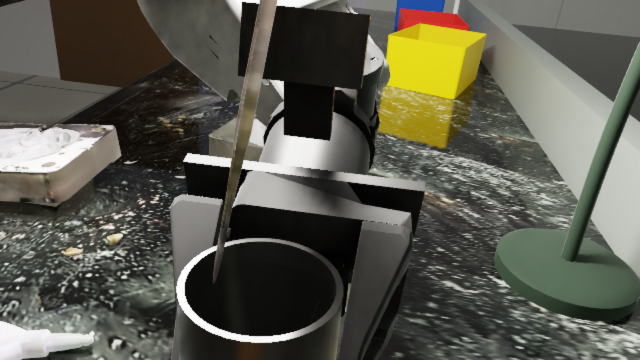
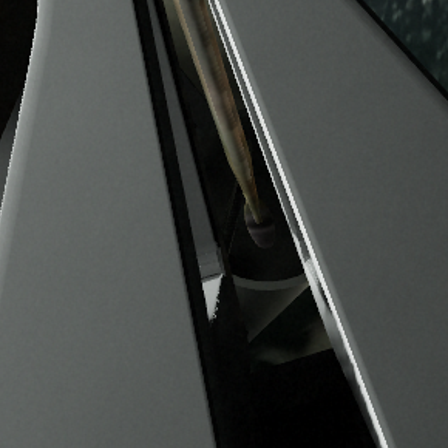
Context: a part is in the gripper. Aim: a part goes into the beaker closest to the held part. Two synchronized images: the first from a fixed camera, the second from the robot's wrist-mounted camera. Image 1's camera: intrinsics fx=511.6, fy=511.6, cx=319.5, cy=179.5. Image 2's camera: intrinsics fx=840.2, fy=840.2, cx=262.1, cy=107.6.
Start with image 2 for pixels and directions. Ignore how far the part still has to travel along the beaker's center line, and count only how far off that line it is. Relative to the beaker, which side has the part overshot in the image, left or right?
Right
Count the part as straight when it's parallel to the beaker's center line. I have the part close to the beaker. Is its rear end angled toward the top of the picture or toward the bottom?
Top
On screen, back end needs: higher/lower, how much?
Lower, 10°
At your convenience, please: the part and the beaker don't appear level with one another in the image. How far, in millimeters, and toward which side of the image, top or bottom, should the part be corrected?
Toward the top, 13.3 mm
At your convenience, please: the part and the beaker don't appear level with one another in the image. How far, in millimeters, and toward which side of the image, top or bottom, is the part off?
Toward the bottom, 13.3 mm
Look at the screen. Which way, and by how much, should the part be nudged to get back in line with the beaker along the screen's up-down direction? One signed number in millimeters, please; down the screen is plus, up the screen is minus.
-13.3 mm
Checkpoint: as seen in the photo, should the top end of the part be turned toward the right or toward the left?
right
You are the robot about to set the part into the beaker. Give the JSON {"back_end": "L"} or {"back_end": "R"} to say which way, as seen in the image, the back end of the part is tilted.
{"back_end": "L"}
